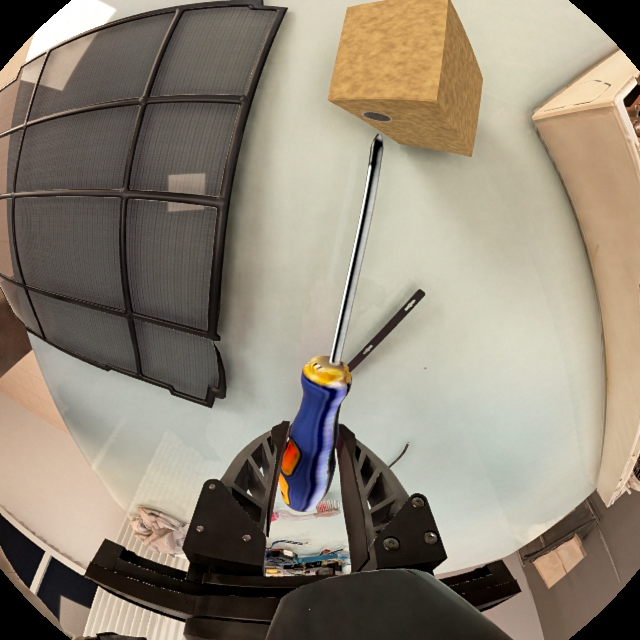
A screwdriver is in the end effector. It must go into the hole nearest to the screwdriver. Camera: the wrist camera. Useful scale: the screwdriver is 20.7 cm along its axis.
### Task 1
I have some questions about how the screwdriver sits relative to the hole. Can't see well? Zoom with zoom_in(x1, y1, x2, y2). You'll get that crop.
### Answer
zoom_in(320, 80, 430, 190)
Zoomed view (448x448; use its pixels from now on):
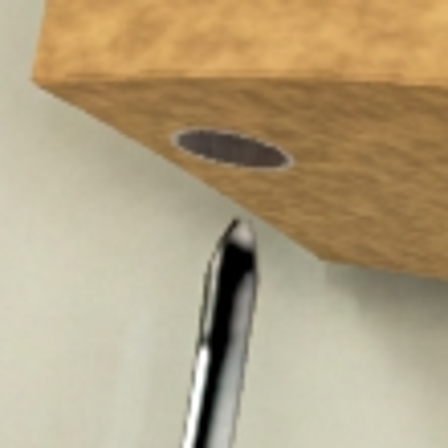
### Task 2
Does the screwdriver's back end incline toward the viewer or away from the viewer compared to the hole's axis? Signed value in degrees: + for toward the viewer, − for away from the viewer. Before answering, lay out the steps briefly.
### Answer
If it were straight, the screwdriver would be seen about 76° from end-on
It's seen about 70° from end-on
Its back end leans 76 - 70 = 6° toward the viewer, so its leading end points away from the viewer
So: 6
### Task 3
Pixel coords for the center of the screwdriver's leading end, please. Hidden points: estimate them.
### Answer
[242, 220]
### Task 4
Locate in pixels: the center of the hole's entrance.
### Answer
[232, 150]
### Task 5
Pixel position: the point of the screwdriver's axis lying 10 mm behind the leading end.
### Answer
[225, 313]
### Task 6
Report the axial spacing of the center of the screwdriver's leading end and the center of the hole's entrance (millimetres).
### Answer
7.2
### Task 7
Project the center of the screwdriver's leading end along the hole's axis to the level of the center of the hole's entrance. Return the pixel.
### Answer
[254, 153]
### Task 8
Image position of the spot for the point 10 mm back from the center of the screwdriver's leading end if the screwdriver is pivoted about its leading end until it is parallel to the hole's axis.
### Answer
[224, 315]
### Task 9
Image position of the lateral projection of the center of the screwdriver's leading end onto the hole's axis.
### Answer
[220, 216]
